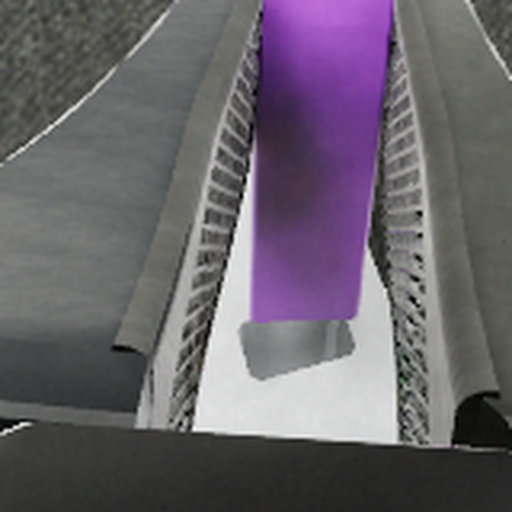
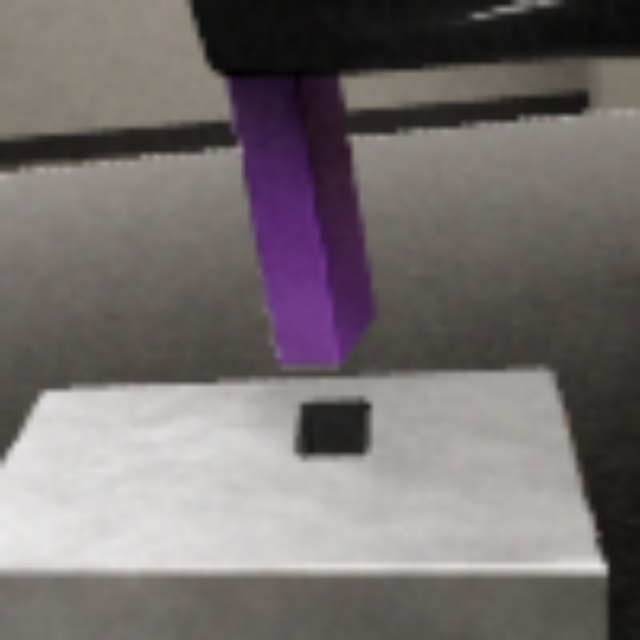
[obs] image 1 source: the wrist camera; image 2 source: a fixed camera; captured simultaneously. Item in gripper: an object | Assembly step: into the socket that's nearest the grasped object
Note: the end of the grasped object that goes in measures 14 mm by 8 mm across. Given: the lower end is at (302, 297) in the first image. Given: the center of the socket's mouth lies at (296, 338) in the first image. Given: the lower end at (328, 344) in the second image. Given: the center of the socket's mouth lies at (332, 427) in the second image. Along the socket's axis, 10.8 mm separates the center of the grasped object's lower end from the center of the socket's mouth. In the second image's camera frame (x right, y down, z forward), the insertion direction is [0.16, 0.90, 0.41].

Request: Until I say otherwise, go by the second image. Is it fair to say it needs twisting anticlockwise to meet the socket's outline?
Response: Yes

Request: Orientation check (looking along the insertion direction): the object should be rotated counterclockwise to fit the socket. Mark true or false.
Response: True

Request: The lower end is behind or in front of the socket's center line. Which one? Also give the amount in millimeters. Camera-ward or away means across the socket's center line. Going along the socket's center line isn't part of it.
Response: 0.2 mm behind

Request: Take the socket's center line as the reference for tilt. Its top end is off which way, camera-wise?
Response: Away from the camera.

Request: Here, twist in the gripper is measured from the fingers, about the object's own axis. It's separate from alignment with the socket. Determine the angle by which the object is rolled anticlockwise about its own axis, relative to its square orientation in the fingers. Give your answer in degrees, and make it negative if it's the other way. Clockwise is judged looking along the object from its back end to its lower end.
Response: 6

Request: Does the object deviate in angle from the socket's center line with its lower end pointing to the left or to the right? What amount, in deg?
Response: 4 degrees right

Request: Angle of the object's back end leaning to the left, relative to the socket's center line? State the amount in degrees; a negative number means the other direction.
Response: 4

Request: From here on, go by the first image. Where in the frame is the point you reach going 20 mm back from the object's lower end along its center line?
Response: (310, 196)

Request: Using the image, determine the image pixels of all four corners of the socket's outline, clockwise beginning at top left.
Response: (234, 324), (338, 296), (358, 353), (251, 383)

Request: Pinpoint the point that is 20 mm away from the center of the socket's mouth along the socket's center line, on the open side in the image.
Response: (303, 256)

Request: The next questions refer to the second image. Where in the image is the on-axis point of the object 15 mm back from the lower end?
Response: (307, 220)

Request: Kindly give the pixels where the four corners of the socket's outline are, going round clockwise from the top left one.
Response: (299, 401), (370, 398), (368, 456), (291, 458)

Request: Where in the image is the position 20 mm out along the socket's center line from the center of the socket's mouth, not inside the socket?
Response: (319, 270)

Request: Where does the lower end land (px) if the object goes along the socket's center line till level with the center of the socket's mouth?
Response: (335, 426)

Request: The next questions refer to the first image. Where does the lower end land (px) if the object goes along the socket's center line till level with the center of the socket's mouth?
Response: (298, 340)

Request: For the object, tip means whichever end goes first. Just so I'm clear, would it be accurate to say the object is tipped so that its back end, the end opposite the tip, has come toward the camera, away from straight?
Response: No

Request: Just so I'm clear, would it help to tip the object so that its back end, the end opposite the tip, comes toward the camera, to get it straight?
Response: Yes
